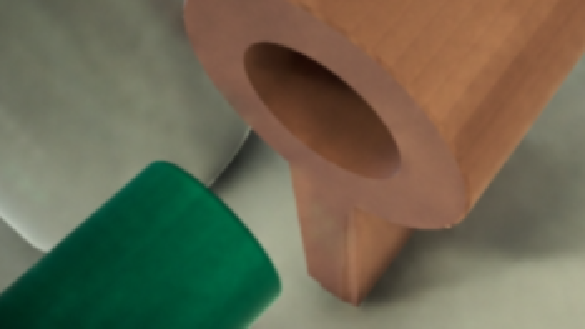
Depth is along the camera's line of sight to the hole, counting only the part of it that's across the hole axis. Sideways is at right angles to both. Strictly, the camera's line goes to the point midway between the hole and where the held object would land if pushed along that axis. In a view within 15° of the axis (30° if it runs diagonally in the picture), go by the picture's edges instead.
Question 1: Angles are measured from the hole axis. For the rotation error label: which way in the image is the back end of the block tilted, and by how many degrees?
Left, 7°
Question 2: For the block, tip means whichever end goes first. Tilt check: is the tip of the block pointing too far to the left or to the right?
right
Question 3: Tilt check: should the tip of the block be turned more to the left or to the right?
left
